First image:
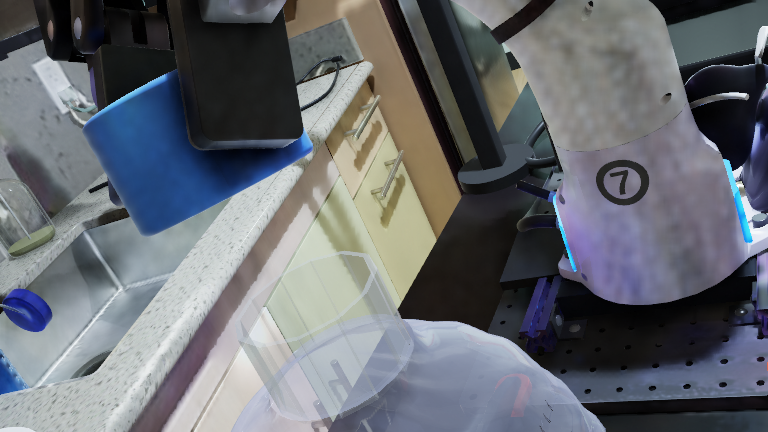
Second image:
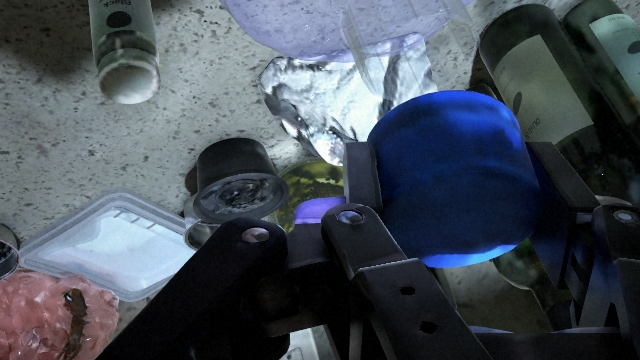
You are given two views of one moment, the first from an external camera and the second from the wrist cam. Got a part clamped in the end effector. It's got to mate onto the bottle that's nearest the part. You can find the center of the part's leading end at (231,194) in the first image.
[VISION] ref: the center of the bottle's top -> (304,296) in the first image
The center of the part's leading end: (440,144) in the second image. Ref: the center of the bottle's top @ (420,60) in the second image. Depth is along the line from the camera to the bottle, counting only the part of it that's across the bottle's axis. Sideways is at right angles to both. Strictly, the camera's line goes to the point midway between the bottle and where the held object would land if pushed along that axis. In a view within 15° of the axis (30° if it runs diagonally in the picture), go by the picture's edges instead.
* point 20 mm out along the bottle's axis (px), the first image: (266,224)
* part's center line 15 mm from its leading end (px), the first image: (197,133)
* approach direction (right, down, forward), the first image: [0.39, 0.84, 0.39]
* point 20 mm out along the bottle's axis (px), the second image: (445,112)
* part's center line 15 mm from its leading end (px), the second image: (449,188)
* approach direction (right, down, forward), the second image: [-0.25, -0.82, 0.51]
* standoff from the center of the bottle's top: 29 mm
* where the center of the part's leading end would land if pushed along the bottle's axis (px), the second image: (405,67)
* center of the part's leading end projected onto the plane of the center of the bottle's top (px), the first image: (288,298)
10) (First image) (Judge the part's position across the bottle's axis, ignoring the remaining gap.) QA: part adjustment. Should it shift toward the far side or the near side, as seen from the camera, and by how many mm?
Near side, 3 mm
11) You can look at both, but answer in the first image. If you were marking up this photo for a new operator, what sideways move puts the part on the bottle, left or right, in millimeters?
Right, 4 mm
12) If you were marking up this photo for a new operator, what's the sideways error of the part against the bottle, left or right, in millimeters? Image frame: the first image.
Left, 4 mm
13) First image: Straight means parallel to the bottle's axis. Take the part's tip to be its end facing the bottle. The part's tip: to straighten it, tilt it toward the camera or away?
Away, by 14°.
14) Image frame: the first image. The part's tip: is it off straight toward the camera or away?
Toward, by 14°.
